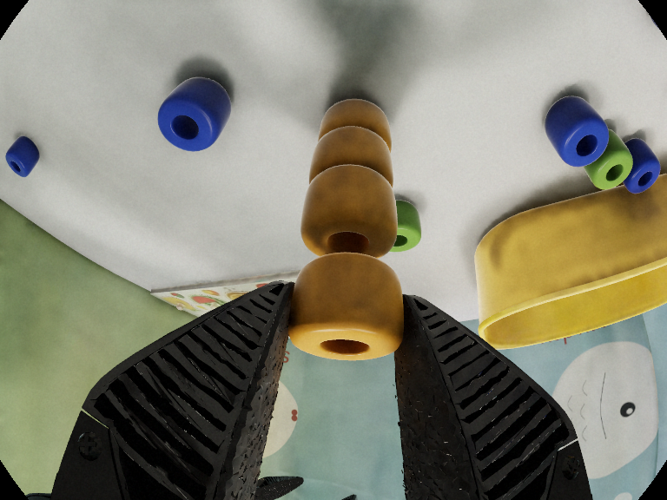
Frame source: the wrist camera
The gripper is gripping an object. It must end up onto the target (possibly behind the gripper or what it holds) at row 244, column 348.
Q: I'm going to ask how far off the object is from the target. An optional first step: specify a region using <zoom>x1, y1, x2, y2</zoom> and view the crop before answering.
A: <zoom>240, 150, 450, 360</zoom>
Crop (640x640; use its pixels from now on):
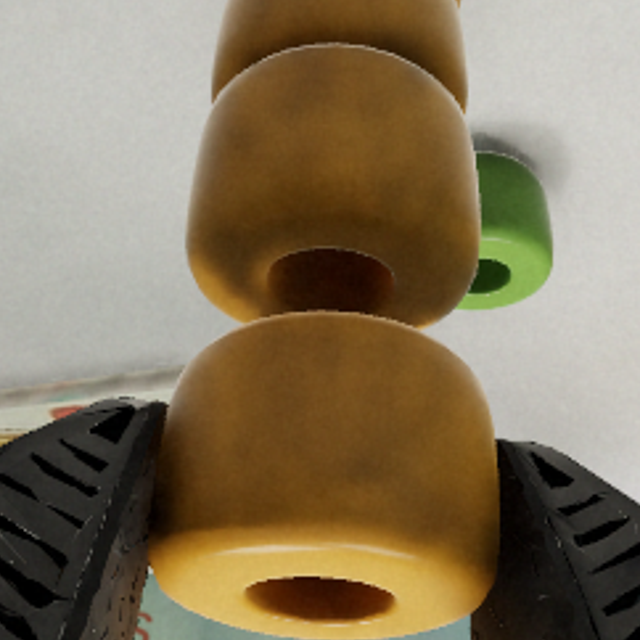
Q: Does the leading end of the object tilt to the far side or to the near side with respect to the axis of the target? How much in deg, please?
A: Far side, 8°
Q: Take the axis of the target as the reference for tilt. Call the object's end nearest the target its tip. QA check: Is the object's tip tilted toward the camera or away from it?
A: The tip is tilted 8° away from the camera.
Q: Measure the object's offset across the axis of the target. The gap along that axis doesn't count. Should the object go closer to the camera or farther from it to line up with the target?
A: Closer
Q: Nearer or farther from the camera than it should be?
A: farther
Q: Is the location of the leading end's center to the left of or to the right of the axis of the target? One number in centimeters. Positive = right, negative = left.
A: 0.1
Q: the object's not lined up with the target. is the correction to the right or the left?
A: to the left
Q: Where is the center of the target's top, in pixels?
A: (329, 286)
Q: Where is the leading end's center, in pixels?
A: (331, 394)
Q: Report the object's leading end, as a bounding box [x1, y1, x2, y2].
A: [182, 302, 482, 462]
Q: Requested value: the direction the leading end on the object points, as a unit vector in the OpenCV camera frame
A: [0.08, -0.79, 0.61]
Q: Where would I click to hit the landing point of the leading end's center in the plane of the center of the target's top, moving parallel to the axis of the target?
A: (336, 299)
